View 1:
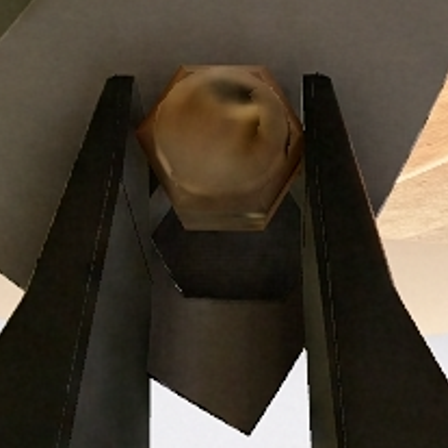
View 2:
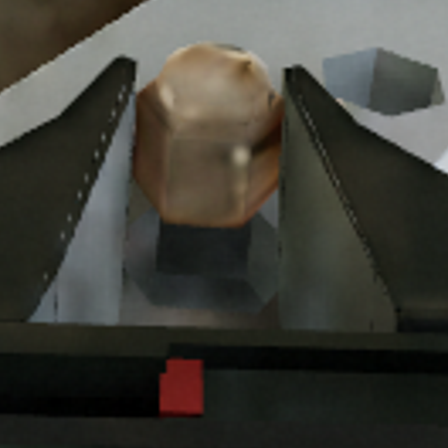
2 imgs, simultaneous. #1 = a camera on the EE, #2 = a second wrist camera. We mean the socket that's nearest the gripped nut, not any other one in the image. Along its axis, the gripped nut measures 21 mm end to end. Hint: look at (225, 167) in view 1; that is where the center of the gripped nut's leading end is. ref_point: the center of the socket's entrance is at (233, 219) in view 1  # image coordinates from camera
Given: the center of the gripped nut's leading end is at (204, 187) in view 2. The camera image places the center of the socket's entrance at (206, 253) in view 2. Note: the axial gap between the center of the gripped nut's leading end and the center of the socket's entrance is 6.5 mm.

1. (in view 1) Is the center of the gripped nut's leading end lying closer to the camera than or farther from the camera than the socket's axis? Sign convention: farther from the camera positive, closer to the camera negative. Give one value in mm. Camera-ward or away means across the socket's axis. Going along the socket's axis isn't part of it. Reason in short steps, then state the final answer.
View 1: leading end at (225, 167), socket at (233, 219)
View 2: leading end at (204, 187), socket at (206, 253)
Let g be the gap along the axis, d the offset away from view 1's camera, and s the offset to the right in view 1
s ≈ -0.2 mm
In view 1 it looks 6.7 mm out along the axis: 0.25 g + 0.97 d = 6.7
In view 2 it looks 8.3 mm out along the axis: 0.79 g + 0.6 d + 0.1 s = 8.3
Solving: g = 6.6 mm, d = 5.2 mm
Answer: 5.2
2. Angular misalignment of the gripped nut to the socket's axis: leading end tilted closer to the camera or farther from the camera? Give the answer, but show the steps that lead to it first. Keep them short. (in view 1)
If it were straight, the gripped nut would be seen about 19° from end-on
It's seen about 14° from end-on
Its back end leans 19 - 14 = 5° closer to the camera, so its leading end points farther from the camera
Answer: Farther
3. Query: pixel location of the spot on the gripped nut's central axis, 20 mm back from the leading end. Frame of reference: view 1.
(218, 121)
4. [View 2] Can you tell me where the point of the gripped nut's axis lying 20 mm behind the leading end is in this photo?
(216, 62)
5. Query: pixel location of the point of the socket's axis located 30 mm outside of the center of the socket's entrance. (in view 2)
(224, 51)
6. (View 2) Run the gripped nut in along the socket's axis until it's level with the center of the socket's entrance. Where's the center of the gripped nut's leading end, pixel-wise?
(200, 228)
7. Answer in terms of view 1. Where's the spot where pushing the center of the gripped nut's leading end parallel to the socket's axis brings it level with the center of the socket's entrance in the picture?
(227, 182)
